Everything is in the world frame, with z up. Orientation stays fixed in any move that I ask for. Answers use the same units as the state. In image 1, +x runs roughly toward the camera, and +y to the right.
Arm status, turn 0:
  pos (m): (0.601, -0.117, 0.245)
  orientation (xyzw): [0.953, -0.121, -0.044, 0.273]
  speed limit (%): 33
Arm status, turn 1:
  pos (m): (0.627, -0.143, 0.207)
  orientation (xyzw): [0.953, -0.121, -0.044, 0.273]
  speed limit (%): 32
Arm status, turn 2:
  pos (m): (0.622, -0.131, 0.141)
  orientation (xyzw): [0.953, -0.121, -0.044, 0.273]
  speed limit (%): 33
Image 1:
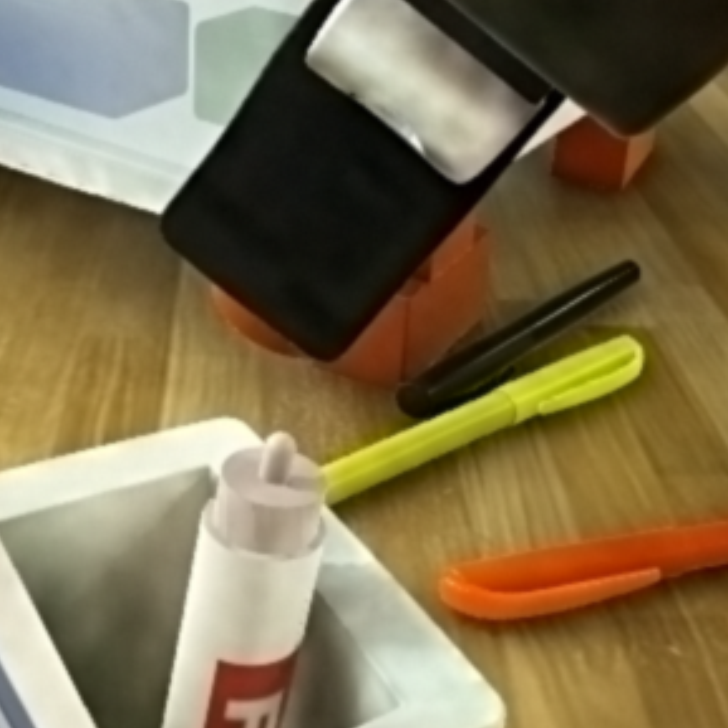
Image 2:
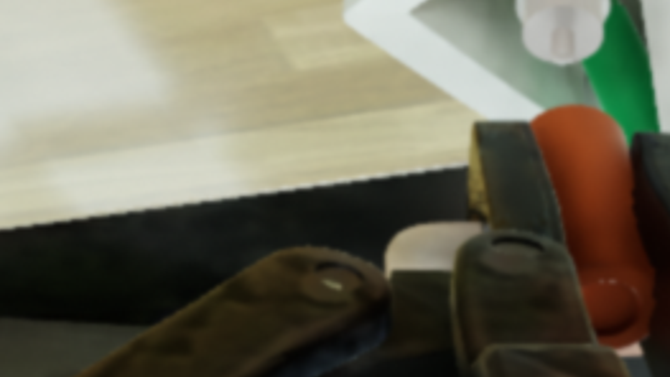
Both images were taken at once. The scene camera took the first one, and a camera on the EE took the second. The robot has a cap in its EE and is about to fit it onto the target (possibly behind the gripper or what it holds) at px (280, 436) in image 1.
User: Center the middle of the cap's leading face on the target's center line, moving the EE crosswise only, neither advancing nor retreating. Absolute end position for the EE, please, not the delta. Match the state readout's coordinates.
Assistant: (0.622, -0.131, 0.141)

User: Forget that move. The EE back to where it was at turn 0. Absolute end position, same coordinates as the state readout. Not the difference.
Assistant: (0.601, -0.117, 0.245)

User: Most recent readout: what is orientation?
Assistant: [0.953, -0.121, -0.044, 0.273]

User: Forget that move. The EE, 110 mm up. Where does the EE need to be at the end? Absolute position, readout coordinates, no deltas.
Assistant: (0.622, -0.131, 0.251)
